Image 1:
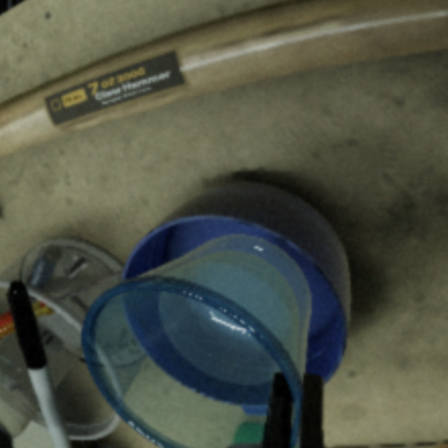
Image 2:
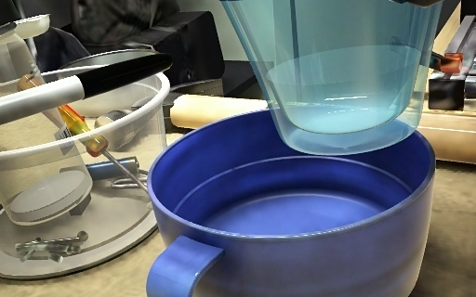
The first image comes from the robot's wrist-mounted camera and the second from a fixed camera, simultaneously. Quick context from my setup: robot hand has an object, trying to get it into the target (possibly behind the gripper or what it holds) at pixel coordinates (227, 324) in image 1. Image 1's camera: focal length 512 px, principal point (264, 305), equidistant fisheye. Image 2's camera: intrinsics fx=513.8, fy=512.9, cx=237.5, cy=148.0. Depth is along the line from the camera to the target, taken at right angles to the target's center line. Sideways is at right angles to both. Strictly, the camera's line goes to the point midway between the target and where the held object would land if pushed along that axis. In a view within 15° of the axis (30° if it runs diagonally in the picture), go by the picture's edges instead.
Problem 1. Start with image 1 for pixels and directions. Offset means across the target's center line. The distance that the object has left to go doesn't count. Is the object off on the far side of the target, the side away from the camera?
No
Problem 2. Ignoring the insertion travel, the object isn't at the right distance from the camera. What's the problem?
It's too close to the camera.
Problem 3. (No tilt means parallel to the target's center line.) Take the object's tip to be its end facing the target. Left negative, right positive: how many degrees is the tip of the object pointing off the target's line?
5.3°
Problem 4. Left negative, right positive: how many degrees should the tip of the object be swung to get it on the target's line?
-5.3°
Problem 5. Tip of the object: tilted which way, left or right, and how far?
5.3° to the right
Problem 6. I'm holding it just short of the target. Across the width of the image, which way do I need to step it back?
To the left.
